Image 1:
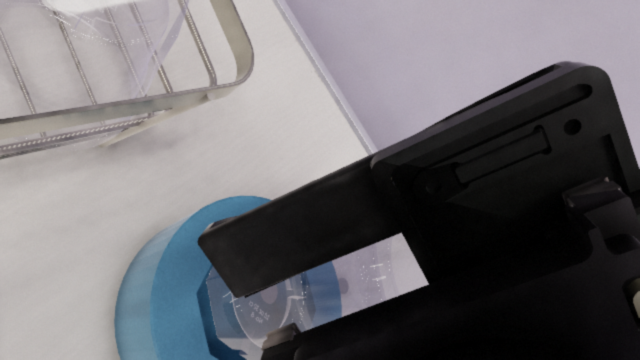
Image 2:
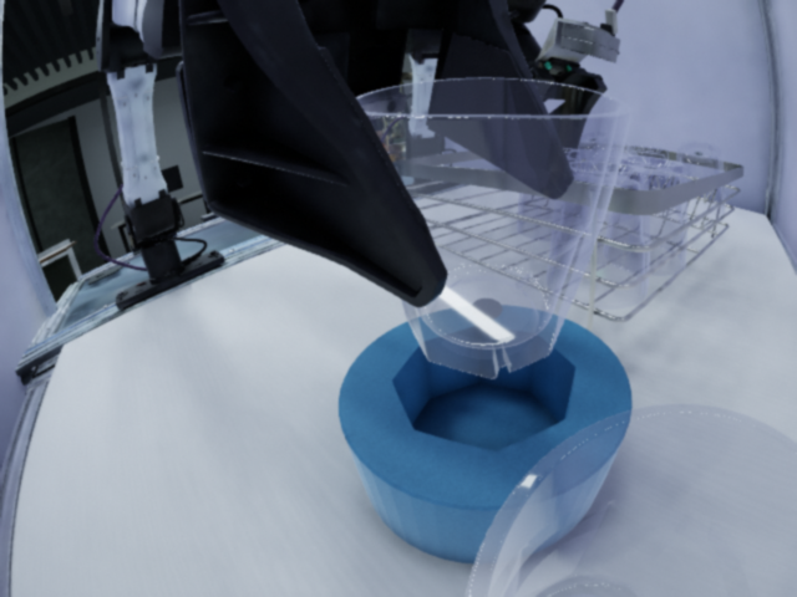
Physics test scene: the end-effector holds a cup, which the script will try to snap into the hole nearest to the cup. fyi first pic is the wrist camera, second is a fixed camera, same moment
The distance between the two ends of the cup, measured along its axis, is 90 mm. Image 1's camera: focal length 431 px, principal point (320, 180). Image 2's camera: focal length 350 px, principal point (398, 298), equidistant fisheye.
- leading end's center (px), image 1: (256, 292)
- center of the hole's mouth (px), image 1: (261, 302)
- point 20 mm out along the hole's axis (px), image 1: (283, 298)
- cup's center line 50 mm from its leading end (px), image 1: (340, 279)
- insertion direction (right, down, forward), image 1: [-0.66, 0.30, 0.70]
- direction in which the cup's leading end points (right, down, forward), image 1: [-0.81, 0.26, 0.52]
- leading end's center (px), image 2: (484, 316)
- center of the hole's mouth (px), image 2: (485, 375)
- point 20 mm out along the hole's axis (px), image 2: (485, 335)
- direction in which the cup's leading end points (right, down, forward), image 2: [0.12, 0.75, 0.65]
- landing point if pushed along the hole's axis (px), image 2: (484, 352)
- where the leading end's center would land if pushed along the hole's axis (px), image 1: (237, 296)
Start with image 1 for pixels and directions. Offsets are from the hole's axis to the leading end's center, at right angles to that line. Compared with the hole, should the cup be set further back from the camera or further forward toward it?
Further back
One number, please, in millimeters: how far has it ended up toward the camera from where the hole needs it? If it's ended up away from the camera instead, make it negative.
+15.2 mm
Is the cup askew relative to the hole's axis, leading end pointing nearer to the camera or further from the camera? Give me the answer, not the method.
nearer
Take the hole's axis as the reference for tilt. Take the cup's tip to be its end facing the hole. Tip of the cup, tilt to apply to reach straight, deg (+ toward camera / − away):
-14°
